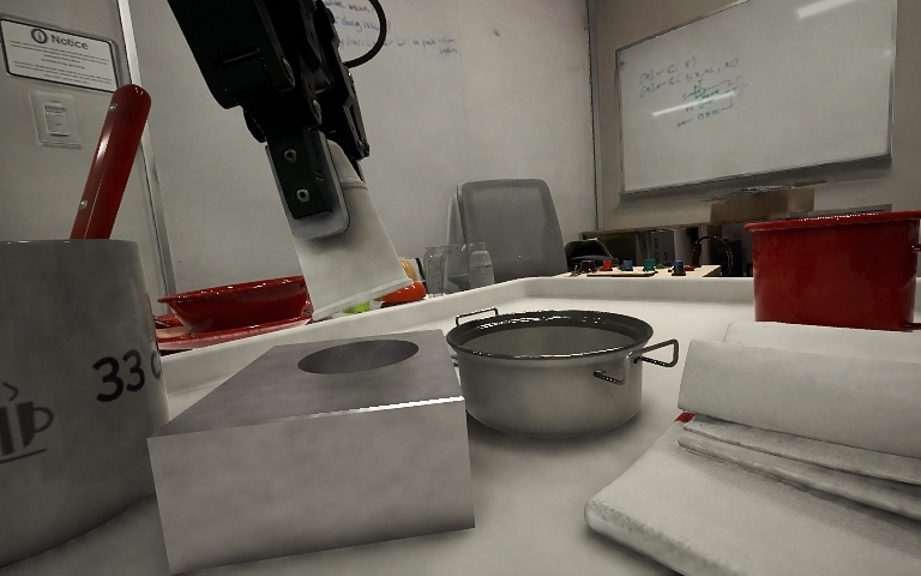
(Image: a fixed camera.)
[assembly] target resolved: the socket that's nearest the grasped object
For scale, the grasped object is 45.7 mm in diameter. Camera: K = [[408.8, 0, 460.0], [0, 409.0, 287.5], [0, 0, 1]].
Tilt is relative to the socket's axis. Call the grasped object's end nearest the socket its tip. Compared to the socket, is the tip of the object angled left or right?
Right.
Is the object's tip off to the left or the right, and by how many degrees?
The right, 14°
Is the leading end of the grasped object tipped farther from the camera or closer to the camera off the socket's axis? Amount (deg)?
7° closer
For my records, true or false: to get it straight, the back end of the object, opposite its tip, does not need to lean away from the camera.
True
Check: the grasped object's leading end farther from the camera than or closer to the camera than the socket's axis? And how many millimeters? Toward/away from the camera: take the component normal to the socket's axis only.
9.1 mm farther
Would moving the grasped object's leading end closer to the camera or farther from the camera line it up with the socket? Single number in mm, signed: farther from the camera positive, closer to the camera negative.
-9.1
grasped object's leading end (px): (365, 302)
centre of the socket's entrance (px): (360, 354)
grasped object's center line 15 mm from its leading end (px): (353, 270)
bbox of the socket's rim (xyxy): [297, 339, 418, 373]
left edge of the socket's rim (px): (298, 363)
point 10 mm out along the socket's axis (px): (357, 331)
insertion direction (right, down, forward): [0.08, 0.99, 0.11]
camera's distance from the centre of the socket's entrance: 18.1 cm
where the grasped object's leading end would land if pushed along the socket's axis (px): (370, 348)
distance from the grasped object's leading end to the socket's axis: 10.2 mm
